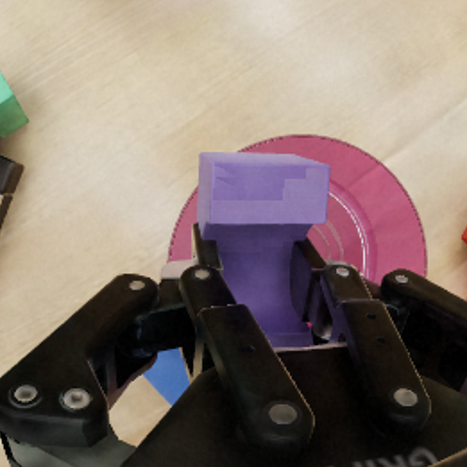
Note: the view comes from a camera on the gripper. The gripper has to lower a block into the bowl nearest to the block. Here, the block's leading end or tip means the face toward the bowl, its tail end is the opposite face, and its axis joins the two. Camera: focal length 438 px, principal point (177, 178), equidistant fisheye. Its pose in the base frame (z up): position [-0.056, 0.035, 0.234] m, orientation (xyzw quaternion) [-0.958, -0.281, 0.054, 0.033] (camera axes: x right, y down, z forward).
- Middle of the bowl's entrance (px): (304, 271)
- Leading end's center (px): (242, 247)
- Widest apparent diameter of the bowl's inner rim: 263 px
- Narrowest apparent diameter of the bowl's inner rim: 251 px
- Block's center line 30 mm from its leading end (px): (259, 273)
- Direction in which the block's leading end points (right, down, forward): [-0.05, -0.14, 0.99]
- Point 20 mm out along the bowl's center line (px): (315, 277)

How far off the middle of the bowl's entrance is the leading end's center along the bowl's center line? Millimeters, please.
Can't tell exactly from nearly end-on: probably 4 to 24 mm. A look from the side would help.
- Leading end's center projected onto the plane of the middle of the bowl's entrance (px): (240, 245)

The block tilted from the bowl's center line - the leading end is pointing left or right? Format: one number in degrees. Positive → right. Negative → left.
-8

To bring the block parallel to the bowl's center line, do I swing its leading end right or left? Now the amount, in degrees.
Right, 8°

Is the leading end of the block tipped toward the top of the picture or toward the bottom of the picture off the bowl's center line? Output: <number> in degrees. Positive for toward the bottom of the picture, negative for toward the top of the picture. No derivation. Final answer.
-13

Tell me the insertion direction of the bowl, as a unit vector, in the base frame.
[0.00, 0.00, -1.00]

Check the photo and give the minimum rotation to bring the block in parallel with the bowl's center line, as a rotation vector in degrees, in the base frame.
[-7, -14, 0]

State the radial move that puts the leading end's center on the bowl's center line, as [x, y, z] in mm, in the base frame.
[29.8, 5.4, 0.0]

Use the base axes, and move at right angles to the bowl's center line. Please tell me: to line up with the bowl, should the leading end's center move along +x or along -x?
+x

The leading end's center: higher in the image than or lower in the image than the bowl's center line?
Higher

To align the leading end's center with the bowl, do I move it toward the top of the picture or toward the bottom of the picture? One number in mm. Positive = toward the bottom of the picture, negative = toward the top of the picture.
+11.6
